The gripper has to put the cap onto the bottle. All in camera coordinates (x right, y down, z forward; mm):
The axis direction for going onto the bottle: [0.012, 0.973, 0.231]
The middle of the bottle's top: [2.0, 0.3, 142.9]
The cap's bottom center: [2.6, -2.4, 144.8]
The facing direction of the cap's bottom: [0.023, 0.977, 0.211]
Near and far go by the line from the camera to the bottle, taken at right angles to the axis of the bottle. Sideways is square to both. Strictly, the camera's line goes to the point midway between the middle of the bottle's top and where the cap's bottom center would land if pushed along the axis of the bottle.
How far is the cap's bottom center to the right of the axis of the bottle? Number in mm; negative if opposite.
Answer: +0.6
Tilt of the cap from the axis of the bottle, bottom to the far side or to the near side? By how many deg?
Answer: Near side, 1 degree
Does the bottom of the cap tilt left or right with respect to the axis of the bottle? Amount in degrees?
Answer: Right, 1 degree
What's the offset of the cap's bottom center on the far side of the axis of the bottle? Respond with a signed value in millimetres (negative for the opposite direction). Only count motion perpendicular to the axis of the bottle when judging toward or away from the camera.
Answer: +2.4
